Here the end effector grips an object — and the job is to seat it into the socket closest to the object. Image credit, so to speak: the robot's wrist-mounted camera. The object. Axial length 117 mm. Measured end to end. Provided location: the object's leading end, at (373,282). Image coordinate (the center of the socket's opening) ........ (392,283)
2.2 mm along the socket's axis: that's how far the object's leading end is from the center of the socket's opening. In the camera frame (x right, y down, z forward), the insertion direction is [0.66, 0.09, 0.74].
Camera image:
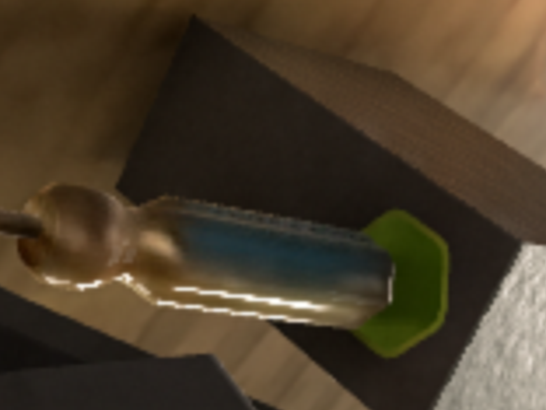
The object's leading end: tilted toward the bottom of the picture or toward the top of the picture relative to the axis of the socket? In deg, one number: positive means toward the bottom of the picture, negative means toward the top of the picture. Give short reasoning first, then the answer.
Leading end at (373,282)
50 mm back along its center line: (78,237)
If it were straight, that would be at (112,257)
The difference has a component of 16.9 px toward the top of the picture
At about 8.48 px/mm, that's 16.9 / 8.48 = 2.0 mm
Its rear end leans asin(2.0 / 50) = 2° that way, so its leading end points toward the bottom of the picture
=> 2

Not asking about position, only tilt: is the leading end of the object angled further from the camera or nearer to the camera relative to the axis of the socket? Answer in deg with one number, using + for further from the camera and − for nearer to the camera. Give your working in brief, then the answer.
If it were straight, the object would be seen about 37° from end-on
It's seen about 46° from end-on
Its rear end leans 46 - 37 = 9° further from the camera, so its leading end points nearer to the camera
=> -9

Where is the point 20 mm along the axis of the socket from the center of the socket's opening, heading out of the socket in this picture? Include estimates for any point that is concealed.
(302,274)

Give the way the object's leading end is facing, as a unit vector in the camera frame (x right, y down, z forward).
[0.75, 0.14, 0.64]

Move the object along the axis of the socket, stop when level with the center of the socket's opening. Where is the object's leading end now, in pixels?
(382,283)
